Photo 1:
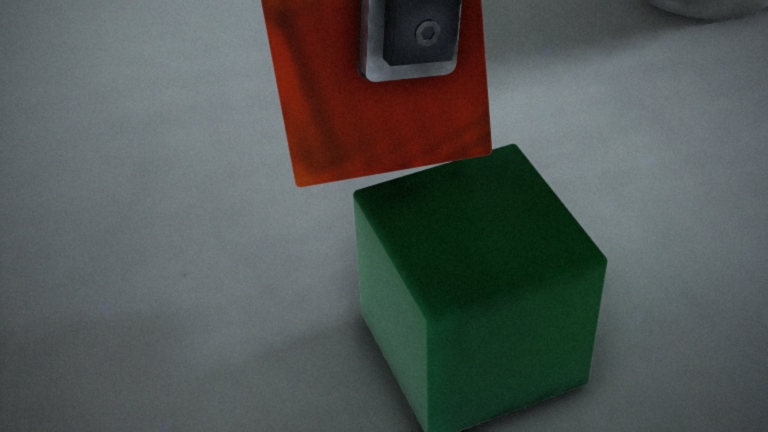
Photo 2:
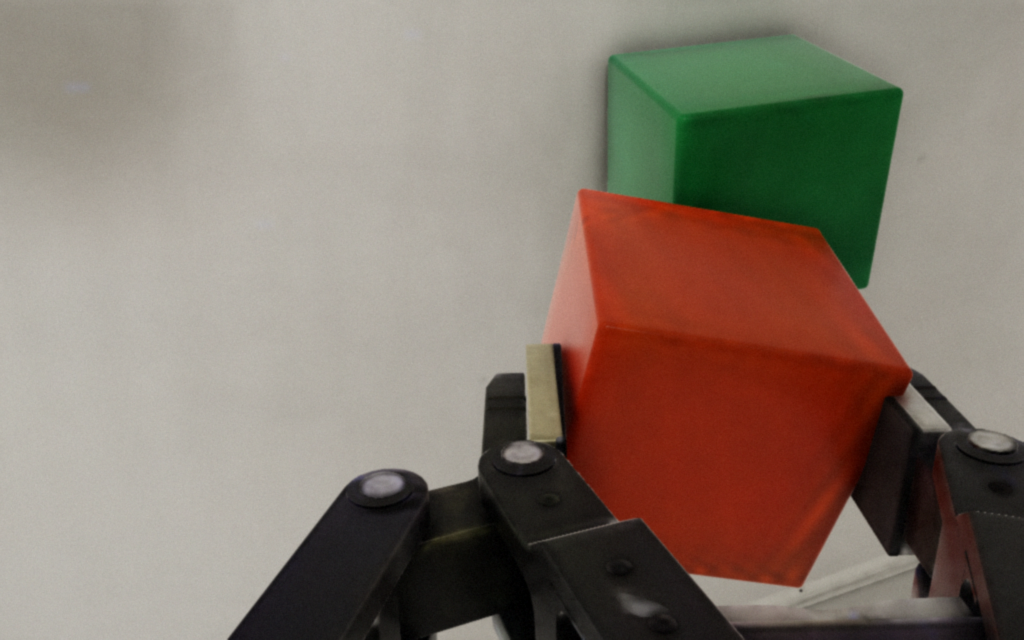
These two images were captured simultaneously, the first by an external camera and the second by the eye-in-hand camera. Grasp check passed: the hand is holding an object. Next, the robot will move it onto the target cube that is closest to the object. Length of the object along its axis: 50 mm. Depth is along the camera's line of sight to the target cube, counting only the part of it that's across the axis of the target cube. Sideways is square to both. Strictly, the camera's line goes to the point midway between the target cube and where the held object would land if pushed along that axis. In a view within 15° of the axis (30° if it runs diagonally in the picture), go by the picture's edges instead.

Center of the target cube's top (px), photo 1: x=475, y=222
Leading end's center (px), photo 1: x=381, y=127
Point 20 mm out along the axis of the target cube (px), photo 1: x=477, y=163
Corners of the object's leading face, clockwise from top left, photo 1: x=283, y=102, x=454, y=73, x=493, y=156, x=296, y=190
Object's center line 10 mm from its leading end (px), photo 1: x=377, y=93
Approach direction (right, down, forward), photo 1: [0.03, 0.72, 0.69]
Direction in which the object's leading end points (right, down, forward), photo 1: [0.12, 0.84, 0.54]
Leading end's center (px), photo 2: x=666, y=311
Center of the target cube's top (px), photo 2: x=782, y=211
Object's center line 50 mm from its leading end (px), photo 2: x=712, y=472
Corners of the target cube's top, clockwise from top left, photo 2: x=678, y=116, x=908, y=87, x=870, y=290, x=668, y=323
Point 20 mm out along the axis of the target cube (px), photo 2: x=828, y=251
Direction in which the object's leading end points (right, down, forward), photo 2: [0.00, -0.53, 0.85]
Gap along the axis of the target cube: 13 mm
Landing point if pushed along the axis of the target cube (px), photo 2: x=646, y=282
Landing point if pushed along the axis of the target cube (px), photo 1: x=383, y=164

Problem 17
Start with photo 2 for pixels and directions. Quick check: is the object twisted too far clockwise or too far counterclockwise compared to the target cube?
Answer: clockwise

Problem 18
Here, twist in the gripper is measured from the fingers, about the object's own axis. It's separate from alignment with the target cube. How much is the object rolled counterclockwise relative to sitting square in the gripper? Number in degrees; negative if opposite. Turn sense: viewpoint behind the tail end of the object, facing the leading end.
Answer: -12

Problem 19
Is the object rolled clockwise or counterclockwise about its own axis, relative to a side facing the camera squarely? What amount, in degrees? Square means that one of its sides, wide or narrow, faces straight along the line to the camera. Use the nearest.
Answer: Clockwise, 29 degrees

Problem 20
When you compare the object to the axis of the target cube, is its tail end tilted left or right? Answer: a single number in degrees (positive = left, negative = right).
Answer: +9

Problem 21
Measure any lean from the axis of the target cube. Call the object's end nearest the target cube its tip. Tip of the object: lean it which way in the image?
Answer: Left

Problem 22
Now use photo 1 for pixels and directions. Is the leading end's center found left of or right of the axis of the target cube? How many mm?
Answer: Left, 24 mm

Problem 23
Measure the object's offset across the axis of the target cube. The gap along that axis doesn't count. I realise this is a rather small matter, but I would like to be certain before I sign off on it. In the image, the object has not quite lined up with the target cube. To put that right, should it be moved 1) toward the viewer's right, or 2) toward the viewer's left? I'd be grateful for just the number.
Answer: 1

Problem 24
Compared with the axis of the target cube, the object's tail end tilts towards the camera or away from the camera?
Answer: Away

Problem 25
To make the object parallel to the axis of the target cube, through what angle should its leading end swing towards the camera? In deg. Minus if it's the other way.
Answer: -11
